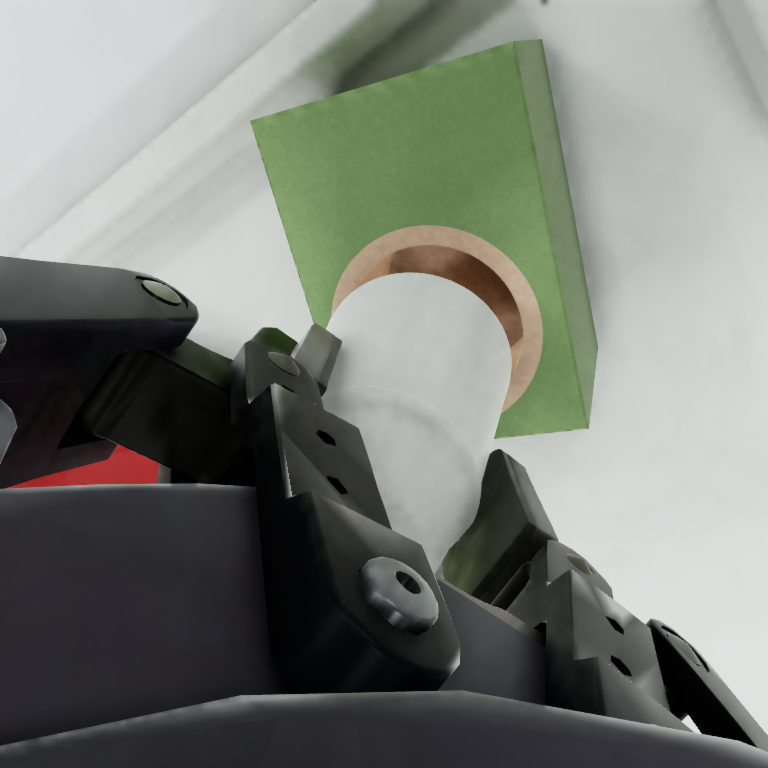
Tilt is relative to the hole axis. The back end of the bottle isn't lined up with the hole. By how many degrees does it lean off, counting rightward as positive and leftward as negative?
+5°
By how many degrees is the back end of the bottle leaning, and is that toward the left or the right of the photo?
5°, toward the right.
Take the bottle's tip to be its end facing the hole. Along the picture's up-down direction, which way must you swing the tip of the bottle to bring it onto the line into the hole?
Downward
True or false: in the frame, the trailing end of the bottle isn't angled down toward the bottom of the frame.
False
